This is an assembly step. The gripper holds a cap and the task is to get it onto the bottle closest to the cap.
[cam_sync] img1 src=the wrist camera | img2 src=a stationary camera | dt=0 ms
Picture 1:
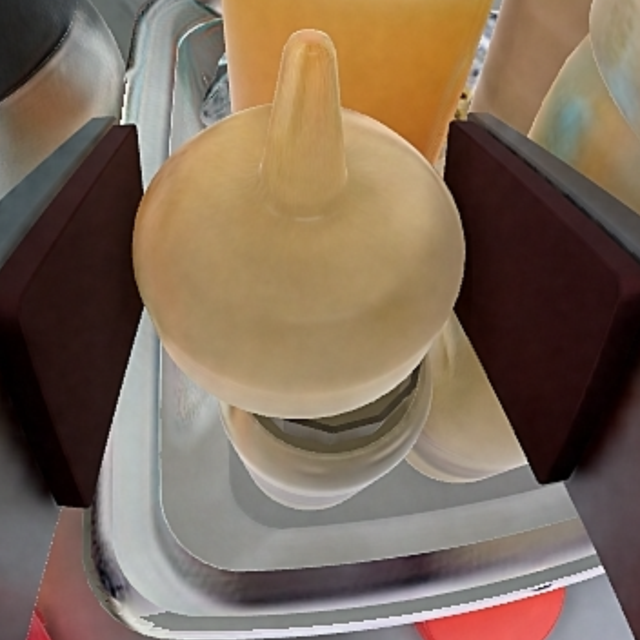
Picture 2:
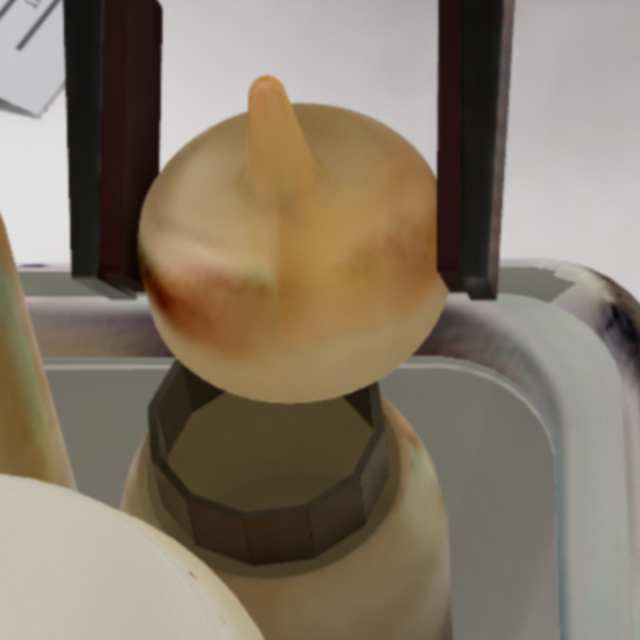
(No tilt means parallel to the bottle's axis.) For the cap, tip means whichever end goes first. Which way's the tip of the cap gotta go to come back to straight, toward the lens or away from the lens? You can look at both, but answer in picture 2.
Toward

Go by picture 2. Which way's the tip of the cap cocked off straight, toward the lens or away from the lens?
Away

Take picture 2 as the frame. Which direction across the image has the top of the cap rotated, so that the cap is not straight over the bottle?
Left

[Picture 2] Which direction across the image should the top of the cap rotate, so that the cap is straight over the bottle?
Right

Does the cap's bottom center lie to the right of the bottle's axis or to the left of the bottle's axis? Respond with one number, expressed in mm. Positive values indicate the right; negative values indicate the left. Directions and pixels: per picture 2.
8

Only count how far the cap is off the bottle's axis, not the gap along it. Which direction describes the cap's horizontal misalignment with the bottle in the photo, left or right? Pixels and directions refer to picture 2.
Right

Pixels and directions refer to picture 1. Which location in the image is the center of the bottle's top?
x=333, y=341

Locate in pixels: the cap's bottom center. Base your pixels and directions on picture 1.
x=296, y=277

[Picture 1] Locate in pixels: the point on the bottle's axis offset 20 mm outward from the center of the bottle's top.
x=342, y=300

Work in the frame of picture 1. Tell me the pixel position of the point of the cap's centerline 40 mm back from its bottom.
x=309, y=48

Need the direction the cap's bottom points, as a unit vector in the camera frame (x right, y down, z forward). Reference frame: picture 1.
[0.01, 0.60, 0.80]

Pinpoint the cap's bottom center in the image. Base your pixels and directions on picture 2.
x=299, y=279

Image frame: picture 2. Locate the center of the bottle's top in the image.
x=265, y=417

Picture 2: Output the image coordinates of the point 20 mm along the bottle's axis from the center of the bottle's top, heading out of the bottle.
x=253, y=338

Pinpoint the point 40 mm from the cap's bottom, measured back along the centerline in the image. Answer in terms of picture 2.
x=266, y=90

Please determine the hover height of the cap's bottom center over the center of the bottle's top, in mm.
32 mm

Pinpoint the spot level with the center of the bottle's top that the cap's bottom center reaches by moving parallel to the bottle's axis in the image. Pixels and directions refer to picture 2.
x=315, y=411

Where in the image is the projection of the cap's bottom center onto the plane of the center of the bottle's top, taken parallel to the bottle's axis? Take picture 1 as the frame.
x=295, y=350

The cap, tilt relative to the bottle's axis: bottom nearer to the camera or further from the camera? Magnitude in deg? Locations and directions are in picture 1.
nearer, 2°

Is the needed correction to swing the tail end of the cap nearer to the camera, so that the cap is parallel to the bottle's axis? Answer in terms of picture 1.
yes

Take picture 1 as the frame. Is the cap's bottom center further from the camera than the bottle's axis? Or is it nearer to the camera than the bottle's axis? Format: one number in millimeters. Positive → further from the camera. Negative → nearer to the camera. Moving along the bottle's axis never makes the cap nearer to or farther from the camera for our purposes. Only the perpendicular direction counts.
-3
